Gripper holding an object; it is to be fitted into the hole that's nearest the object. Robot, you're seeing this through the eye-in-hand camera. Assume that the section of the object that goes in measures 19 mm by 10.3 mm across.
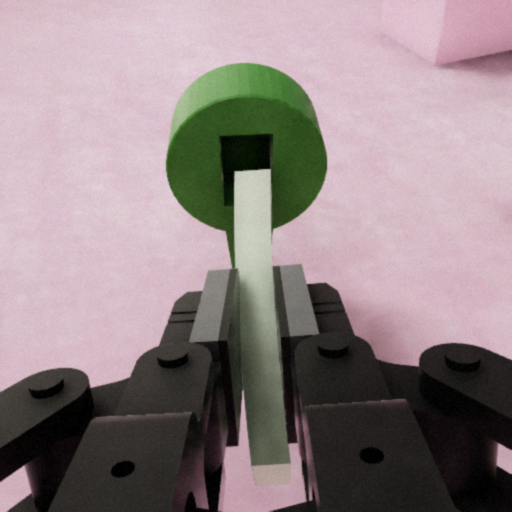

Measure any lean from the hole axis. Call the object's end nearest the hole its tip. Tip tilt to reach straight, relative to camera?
15° away from the camera.
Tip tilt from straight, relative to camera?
15° toward the camera.
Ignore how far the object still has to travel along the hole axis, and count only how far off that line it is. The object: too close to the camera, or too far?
Too far
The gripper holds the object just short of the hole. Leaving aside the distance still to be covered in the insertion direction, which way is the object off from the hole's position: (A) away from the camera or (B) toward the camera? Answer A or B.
A
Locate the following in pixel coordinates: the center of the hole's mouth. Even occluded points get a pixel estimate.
(247, 171)
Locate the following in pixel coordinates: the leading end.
(254, 193)
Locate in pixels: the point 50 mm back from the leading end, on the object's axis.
(264, 358)
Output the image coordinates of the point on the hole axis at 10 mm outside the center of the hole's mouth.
(248, 190)
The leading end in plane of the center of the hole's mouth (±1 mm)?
No
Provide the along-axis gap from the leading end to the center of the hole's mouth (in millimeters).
9 mm
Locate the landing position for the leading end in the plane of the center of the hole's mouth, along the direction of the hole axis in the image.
(252, 176)
